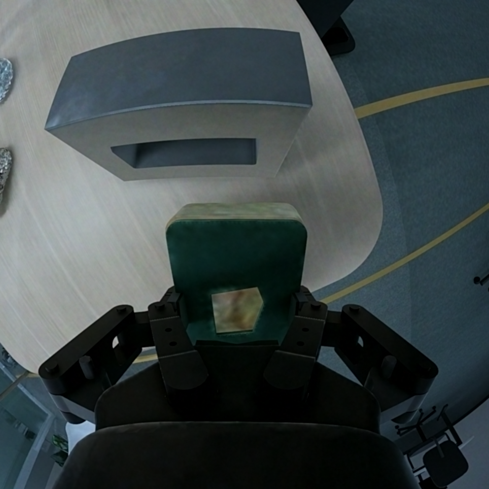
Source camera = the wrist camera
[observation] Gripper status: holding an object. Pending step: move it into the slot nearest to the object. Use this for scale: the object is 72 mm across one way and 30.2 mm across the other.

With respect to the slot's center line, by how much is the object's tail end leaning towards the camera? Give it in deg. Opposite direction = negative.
-27
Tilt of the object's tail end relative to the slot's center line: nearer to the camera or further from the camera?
further
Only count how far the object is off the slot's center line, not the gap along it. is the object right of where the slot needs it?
yes
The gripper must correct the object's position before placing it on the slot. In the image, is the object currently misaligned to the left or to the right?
To the right
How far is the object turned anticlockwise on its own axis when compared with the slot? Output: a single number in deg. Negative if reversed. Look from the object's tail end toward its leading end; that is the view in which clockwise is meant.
1
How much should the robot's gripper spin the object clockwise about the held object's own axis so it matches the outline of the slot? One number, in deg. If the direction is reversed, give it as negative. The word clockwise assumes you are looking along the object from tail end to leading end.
1
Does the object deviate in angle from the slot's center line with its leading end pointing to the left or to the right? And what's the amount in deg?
left, 4°
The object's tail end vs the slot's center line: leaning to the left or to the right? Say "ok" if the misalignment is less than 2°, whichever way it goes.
right
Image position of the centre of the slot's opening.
(185, 154)
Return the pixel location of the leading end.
(235, 208)
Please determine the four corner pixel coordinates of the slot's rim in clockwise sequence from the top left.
(106, 147), (261, 138), (255, 165), (133, 169)
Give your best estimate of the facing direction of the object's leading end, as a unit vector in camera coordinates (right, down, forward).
[0.00, -0.91, -0.43]
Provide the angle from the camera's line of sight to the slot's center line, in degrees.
67°
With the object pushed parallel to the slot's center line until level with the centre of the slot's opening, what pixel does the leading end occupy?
(236, 156)
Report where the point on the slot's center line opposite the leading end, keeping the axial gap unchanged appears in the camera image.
(182, 207)
